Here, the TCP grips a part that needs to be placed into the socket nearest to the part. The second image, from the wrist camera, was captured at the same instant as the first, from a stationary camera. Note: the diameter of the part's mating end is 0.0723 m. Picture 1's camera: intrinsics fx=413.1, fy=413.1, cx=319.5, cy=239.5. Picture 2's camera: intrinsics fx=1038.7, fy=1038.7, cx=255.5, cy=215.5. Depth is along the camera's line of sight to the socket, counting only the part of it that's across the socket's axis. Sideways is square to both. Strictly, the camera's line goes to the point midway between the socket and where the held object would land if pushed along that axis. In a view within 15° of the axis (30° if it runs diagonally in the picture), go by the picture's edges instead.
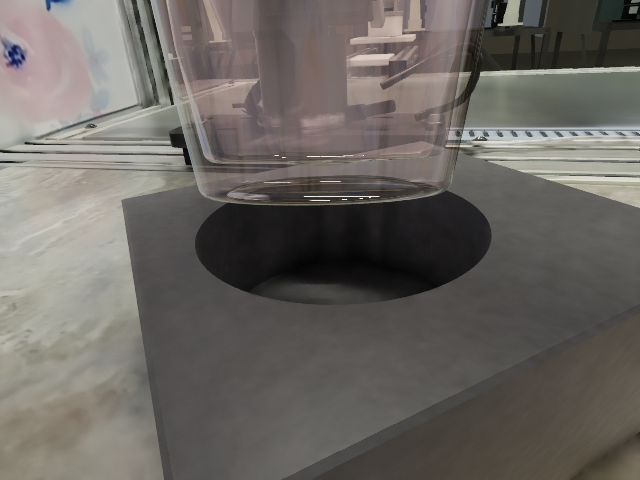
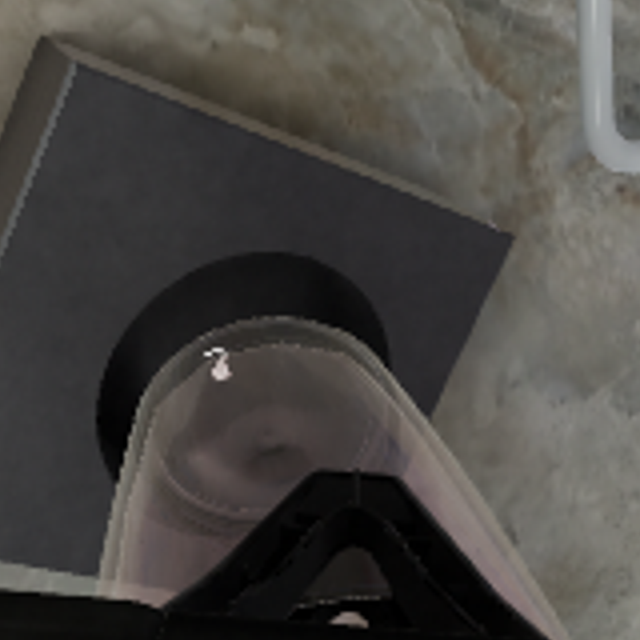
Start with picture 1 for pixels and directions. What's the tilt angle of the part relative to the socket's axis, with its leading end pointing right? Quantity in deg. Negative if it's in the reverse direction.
-1.4

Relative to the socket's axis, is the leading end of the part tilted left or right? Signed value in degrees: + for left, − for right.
1.4

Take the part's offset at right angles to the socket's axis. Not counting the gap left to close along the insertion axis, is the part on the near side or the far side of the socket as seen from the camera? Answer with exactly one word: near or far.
far

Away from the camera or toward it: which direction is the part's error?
Away from the camera.

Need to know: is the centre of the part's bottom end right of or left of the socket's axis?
Left

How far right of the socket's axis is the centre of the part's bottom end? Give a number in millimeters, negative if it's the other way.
-3.6

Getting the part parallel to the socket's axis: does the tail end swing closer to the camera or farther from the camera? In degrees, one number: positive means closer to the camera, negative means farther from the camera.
15.5

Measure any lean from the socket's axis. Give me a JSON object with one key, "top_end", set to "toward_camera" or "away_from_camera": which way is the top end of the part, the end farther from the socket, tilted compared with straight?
{"top_end": "away_from_camera"}
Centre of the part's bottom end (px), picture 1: x=324, y=191
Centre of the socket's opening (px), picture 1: x=339, y=220
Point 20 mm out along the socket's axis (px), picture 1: x=337, y=144
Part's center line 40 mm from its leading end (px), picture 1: x=320, y=21
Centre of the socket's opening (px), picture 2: x=250, y=399
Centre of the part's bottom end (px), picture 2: x=267, y=426
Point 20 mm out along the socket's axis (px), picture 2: x=281, y=439
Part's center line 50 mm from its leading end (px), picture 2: x=301, y=590
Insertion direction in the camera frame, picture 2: [-0.34, -0.28, 0.90]
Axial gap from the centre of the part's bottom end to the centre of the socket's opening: 7.6 mm
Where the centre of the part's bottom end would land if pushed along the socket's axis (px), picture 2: x=255, y=412
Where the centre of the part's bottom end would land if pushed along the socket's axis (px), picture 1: x=326, y=219
